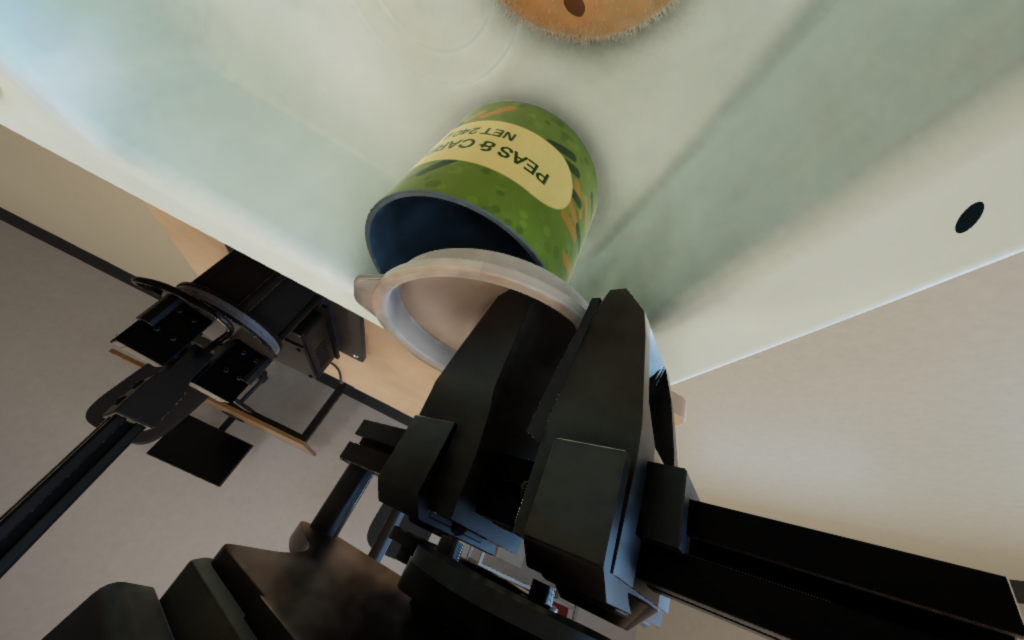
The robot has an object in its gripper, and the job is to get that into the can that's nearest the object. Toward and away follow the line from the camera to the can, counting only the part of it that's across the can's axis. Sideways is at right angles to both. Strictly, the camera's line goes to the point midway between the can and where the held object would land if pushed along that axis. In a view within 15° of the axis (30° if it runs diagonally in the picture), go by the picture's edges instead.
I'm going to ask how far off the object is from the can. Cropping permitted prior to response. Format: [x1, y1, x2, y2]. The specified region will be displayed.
[210, 20, 670, 480]
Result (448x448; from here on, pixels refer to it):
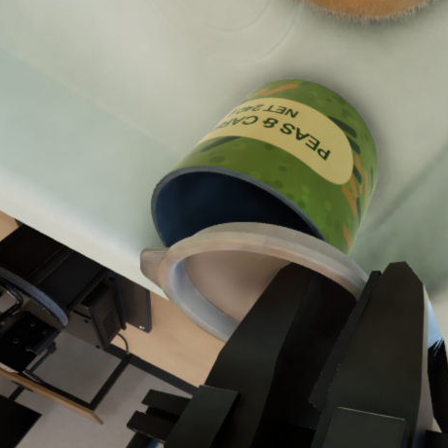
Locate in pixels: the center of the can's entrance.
(241, 258)
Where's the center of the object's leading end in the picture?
(278, 292)
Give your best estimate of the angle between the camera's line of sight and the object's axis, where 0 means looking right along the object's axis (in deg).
59
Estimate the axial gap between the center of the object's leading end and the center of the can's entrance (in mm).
7.0
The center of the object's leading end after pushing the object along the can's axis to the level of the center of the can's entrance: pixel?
(287, 275)
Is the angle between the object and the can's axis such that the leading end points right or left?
Left
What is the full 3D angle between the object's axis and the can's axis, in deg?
8
